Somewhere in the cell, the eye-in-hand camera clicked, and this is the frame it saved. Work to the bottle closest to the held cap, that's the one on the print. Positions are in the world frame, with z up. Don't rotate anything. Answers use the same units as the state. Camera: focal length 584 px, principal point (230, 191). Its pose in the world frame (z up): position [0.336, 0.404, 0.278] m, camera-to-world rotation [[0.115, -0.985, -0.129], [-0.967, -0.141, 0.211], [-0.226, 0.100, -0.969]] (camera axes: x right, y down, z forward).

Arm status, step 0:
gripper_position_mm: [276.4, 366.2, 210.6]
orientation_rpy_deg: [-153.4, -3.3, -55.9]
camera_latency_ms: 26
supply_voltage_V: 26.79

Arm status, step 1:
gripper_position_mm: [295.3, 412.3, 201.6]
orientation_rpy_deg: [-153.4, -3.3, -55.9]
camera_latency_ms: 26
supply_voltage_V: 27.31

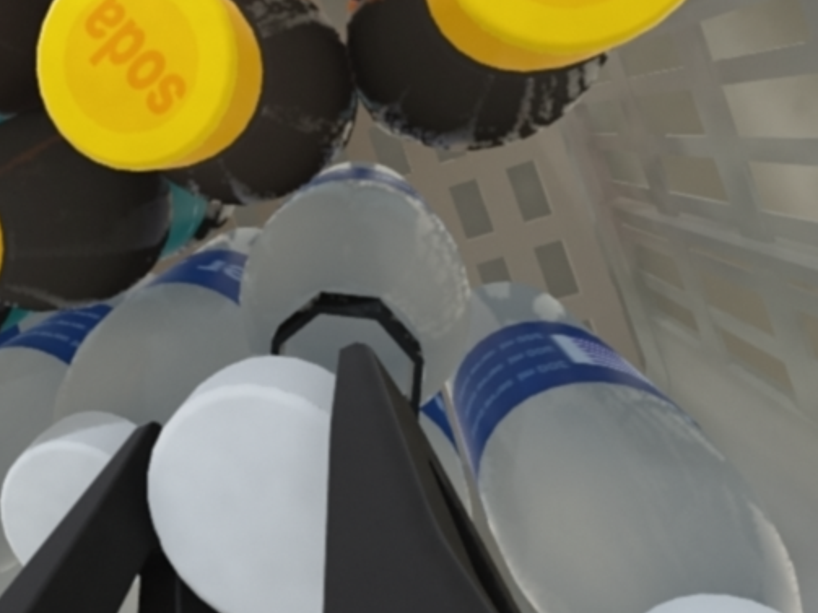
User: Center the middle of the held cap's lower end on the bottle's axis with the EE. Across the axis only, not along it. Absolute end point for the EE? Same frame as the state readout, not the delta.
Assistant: [302.1, 405.8, 201.6]
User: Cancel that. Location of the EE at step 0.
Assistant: [276.4, 366.2, 210.6]
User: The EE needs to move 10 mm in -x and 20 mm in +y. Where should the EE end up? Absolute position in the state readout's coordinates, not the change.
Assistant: [285.3, 432.3, 201.6]
